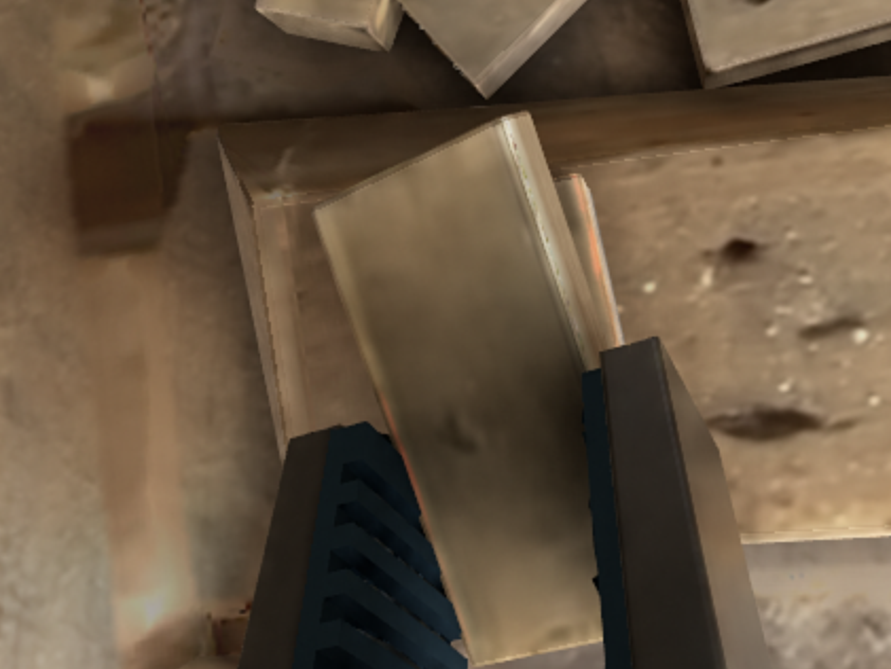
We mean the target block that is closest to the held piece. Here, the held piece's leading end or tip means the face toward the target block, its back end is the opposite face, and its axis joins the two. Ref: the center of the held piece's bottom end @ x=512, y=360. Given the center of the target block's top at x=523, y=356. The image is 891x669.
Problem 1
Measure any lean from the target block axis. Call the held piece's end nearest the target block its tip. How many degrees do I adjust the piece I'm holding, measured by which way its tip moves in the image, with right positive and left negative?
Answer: -4°
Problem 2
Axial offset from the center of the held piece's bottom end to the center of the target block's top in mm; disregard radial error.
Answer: Can't tell exactly when looking along the axis: about 6 to 18 mm. A side view would settle it.
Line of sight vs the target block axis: 10°
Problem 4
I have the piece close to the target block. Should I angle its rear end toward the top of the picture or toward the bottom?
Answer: Top
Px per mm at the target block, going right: 7.8
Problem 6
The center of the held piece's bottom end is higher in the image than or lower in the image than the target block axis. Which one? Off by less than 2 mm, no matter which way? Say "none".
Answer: none
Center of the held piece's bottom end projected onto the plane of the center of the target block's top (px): x=527, y=358
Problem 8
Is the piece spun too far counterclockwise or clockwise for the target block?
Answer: Counterclockwise
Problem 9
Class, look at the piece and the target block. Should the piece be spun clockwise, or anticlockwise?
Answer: clockwise
